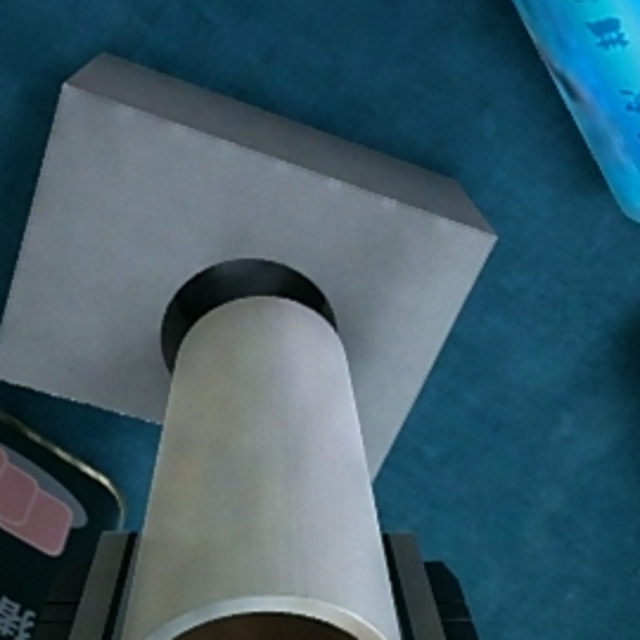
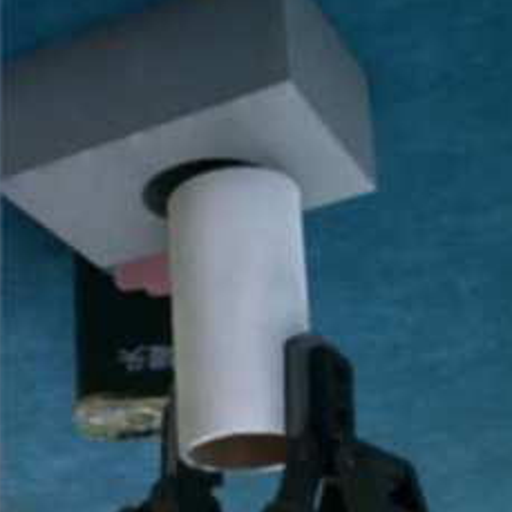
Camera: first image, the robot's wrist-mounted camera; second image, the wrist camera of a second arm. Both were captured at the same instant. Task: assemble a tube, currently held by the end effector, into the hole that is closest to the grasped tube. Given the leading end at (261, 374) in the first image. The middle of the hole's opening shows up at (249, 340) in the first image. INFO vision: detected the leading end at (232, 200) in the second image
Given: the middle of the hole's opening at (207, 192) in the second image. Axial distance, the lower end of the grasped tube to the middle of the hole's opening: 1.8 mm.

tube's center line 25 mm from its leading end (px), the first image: (261, 430)
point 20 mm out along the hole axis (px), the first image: (248, 381)
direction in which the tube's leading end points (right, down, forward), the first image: [-0.05, -0.40, 0.92]
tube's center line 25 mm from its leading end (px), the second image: (236, 262)
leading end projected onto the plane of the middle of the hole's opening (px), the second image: (232, 195)
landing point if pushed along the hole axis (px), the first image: (261, 370)
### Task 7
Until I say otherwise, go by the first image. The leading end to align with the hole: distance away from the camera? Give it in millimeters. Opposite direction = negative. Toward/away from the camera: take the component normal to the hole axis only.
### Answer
-9
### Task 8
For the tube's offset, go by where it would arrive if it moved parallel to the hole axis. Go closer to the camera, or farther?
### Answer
Closer.
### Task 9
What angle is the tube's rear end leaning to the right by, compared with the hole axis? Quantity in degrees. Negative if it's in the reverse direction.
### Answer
0
